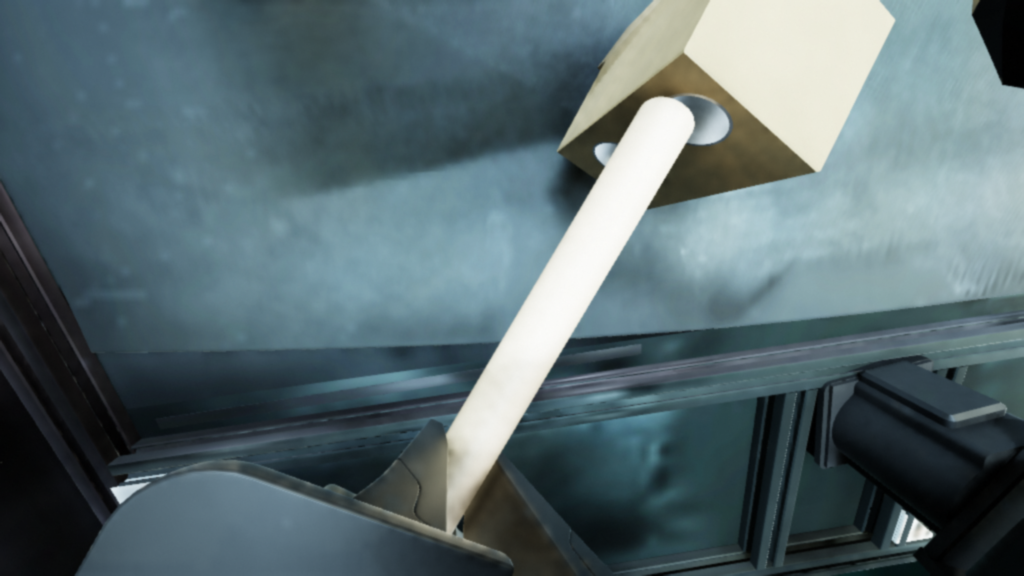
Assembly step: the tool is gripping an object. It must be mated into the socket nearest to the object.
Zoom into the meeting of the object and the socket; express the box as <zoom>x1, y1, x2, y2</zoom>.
<zoom>560, 30, 810, 280</zoom>
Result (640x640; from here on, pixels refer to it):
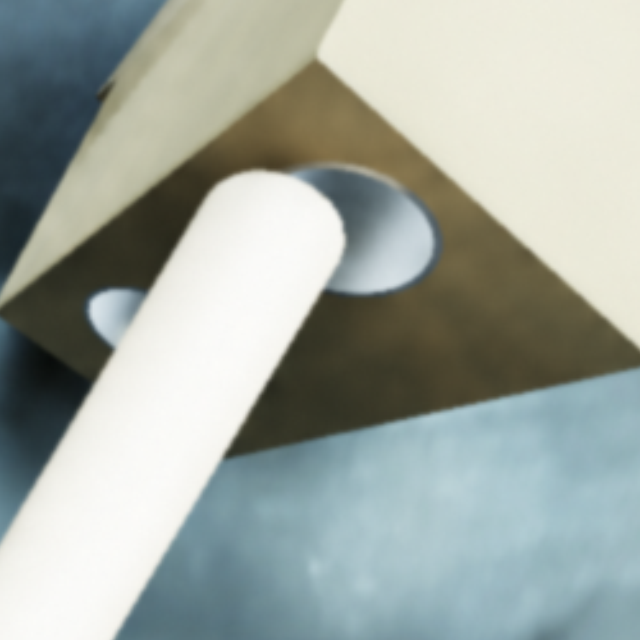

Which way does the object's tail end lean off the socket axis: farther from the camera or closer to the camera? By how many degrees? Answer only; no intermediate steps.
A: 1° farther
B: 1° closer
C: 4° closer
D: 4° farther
D

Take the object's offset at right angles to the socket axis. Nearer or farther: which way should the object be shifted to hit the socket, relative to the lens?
Farther

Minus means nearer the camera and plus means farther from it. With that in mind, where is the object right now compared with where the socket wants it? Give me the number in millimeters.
-2.5 mm

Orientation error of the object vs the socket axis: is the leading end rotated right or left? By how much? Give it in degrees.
right, 2°

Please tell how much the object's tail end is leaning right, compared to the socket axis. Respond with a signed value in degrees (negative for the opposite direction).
-2

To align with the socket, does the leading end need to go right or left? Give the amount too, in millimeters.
right, 6.1 mm

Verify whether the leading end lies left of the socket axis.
yes
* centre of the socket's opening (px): (337, 235)
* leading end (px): (281, 211)
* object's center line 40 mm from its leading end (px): (83, 555)
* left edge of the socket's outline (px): (254, 204)
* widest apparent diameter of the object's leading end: 142 px
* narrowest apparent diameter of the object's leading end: 88 px
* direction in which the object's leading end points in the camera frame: [0.50, -0.87, -0.02]
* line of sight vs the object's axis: 58°
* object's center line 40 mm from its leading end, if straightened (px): (99, 556)
